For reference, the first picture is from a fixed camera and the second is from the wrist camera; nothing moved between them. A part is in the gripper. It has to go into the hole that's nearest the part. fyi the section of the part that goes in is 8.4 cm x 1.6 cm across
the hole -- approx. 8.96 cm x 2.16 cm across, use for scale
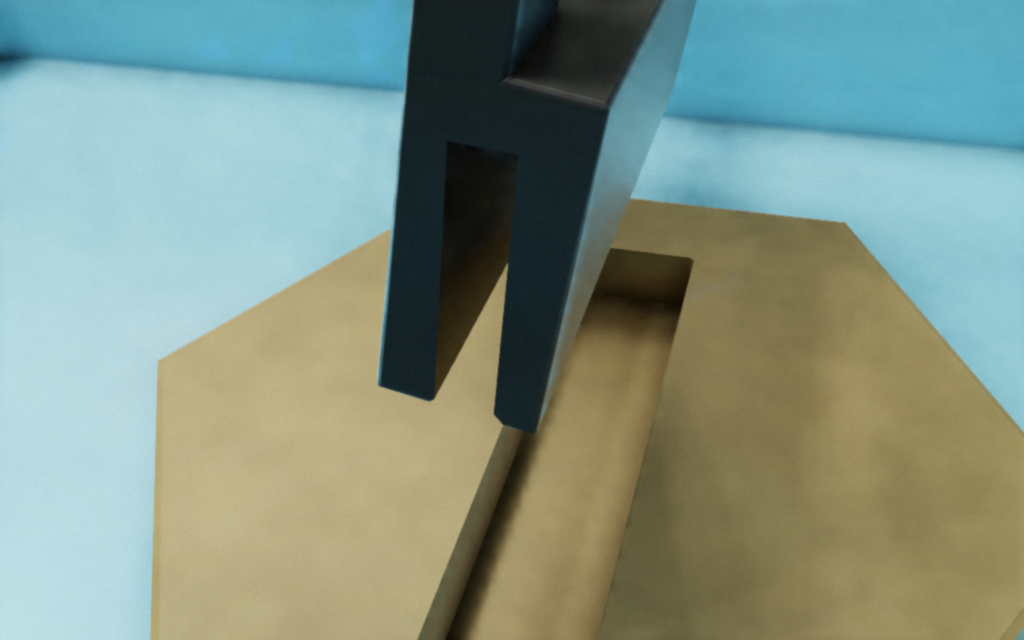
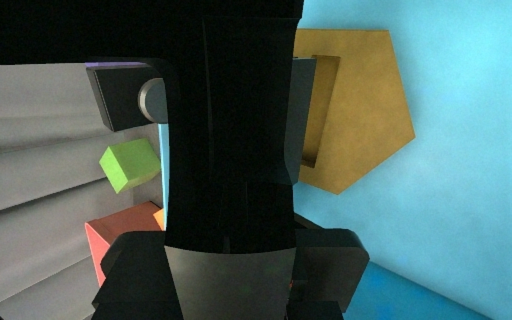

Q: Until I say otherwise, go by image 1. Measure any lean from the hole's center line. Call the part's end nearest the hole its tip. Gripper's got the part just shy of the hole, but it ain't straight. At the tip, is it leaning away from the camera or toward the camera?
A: Toward
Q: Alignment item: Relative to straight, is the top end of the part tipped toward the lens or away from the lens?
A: The top end is tipped 4° away from the lens.
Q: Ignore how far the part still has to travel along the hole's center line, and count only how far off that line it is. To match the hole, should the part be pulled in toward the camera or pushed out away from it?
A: Pulled in
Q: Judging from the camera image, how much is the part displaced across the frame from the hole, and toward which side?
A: 1.1 mm toward the left
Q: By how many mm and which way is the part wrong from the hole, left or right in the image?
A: 1.1 mm left
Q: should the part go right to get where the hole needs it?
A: yes
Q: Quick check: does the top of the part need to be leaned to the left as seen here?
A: Yes.
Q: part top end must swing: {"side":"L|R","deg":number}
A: {"side":"L","deg":12}
